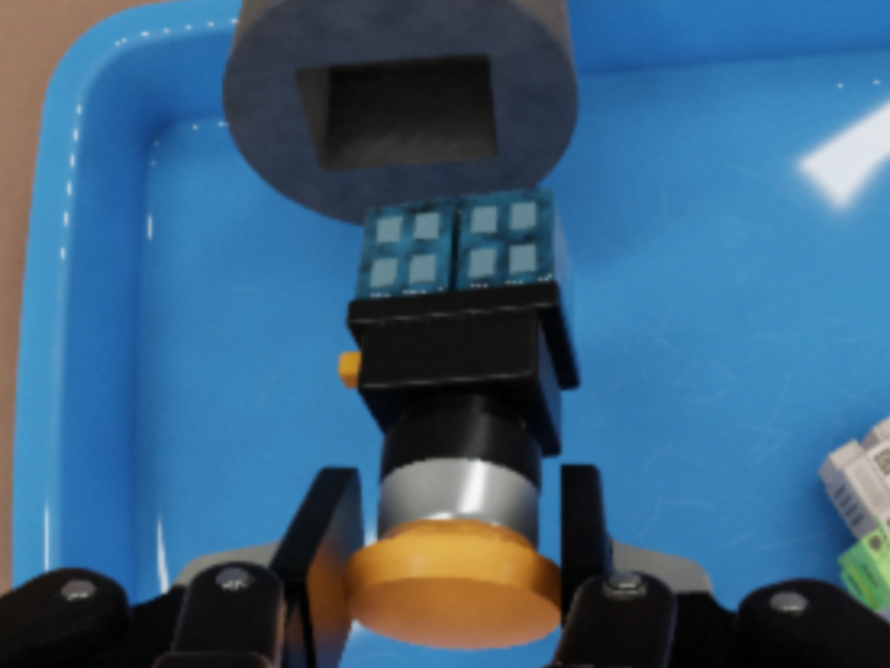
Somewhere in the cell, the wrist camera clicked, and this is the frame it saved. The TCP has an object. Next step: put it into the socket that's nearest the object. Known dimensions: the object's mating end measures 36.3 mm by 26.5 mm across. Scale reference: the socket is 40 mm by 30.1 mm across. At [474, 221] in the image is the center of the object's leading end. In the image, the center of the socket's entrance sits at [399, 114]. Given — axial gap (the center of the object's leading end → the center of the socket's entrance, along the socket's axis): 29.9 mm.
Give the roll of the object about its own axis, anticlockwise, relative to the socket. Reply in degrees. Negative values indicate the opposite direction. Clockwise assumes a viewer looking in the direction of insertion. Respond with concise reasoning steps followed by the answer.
Across its leading end, its midline runs from [413, 228] to [536, 215]
Matched to the socket, that would run from [411, 223] to [537, 220]
So it's rolled about 7° anticlockwise
Answer: 7
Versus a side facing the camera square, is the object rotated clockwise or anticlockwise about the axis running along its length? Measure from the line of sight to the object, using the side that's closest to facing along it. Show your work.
Across its leading end, its midline runs from [413, 228] to [536, 215]
Square to the camera, that would run from [411, 218] to [537, 225]
So it's rolled about 15° anticlockwise
Answer: Anticlockwise
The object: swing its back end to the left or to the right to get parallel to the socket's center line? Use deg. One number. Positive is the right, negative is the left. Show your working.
Leading end at [474, 221]
50 mm back along its center line: [461, 454]
If it were straight, that would be at [480, 453]
The difference has a component of 19.5 px to the left
At about 6.15 px/mm, that's 19.5 / 6.15 = 3.2 mm
Its back end leans asin(3.2 / 50) = 4° that way, so its leading end points to the right
Answer: 4
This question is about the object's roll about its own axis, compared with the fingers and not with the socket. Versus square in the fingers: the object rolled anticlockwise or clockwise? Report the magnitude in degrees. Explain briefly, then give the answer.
Across its leading end, its midline runs from [413, 228] to [536, 215]
Square in the fingers, that would run from [411, 222] to [537, 221]
So it's rolled about 9° anticlockwise
Answer: Anticlockwise, 9 degrees
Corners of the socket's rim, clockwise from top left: [292, 68], [488, 52], [498, 158], [320, 171]
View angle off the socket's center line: 43 degrees
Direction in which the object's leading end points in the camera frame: [0.01, -0.74, 0.67]
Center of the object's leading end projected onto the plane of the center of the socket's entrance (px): [471, 115]
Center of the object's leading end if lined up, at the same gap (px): [394, 221]
